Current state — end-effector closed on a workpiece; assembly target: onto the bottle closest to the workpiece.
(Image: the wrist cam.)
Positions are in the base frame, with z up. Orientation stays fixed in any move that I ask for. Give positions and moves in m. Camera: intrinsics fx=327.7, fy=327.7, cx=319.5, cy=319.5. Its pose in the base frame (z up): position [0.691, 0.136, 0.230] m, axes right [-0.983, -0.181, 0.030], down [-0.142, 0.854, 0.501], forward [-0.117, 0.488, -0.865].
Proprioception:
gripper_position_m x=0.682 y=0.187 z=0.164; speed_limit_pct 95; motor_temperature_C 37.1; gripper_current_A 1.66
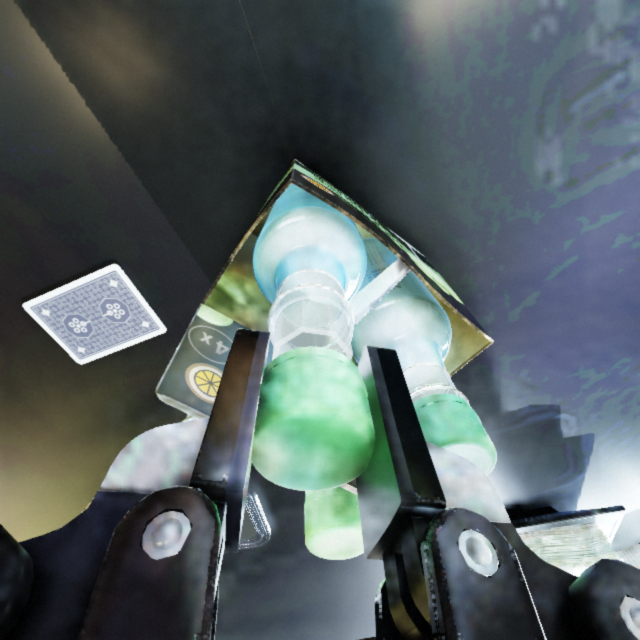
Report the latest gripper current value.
1.66 A
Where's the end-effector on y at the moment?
0.187
